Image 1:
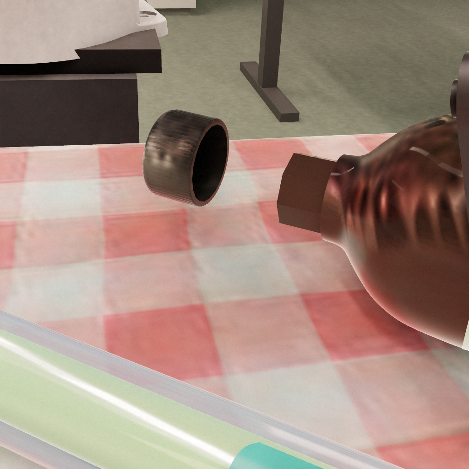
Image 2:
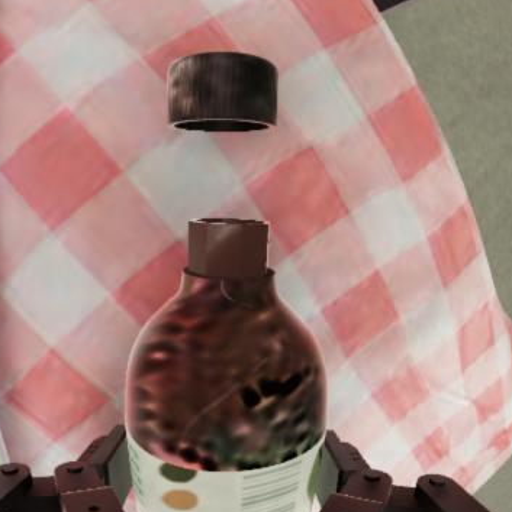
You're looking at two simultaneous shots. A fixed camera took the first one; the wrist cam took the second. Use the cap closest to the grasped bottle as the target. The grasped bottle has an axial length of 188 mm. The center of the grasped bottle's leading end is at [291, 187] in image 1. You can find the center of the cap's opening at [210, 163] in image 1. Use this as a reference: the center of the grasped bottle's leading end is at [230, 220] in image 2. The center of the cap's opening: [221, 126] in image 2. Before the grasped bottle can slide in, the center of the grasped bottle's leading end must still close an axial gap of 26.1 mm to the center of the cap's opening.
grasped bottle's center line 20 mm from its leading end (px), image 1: [353, 201]
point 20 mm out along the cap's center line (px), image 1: [269, 177]
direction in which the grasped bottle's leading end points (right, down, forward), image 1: [-0.90, -0.23, 0.36]
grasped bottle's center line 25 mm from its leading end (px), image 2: [228, 306]
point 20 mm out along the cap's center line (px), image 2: [220, 199]
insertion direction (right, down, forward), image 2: [0.02, -0.93, -0.38]
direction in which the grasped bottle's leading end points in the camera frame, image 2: [0.03, -0.94, -0.34]
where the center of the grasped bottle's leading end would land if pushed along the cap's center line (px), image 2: [231, 128]
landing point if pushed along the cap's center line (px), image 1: [215, 169]
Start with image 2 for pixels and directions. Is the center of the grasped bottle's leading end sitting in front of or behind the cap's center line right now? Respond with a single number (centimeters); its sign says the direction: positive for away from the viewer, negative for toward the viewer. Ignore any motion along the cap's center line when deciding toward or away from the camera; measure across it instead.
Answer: 0.44
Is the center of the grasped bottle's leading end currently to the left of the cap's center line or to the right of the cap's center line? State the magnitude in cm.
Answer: 0.27 cm right
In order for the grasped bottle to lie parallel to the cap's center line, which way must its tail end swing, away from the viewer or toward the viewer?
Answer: away
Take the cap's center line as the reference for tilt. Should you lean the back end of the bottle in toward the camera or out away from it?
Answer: away
